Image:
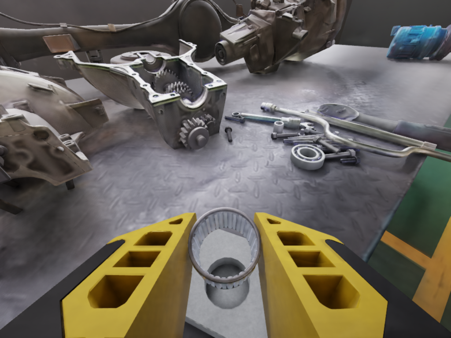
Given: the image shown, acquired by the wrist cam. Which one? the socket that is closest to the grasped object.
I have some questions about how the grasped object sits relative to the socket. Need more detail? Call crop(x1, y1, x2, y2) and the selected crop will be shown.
crop(140, 168, 310, 338)
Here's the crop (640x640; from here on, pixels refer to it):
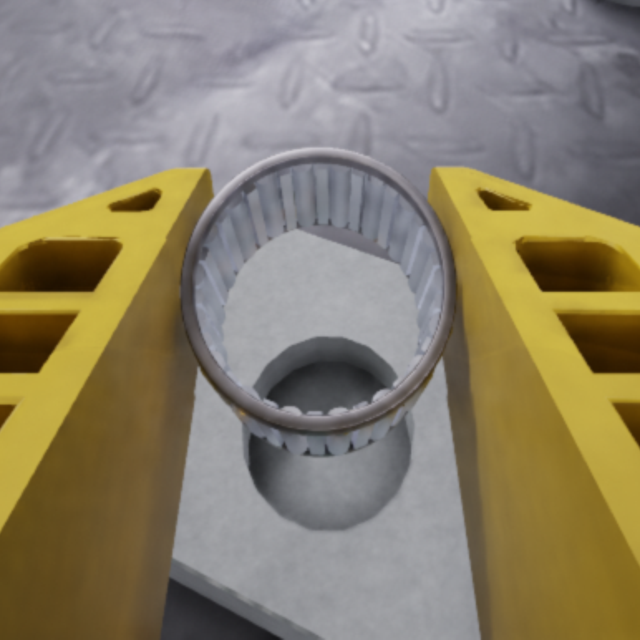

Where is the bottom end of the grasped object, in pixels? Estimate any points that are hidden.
(321, 324)

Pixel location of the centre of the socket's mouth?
(327, 424)

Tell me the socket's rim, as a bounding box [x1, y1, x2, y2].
[242, 336, 414, 531]

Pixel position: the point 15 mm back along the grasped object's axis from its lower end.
(319, 290)

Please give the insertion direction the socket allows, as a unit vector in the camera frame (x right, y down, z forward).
[0.03, 0.76, 0.65]

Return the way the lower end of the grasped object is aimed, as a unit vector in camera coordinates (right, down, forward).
[0.02, 0.64, 0.77]

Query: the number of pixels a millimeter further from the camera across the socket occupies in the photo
5.3

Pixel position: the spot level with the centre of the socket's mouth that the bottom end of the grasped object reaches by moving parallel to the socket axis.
(331, 465)

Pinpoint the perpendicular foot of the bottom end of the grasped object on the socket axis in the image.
(317, 273)

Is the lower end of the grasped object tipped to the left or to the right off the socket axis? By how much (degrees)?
0°

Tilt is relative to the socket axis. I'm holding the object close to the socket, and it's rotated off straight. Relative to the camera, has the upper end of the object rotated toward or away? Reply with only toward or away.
toward

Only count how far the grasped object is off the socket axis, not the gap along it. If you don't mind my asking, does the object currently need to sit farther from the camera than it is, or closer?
farther

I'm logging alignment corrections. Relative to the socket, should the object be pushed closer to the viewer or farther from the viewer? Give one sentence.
It should be pushed farther from the viewer.
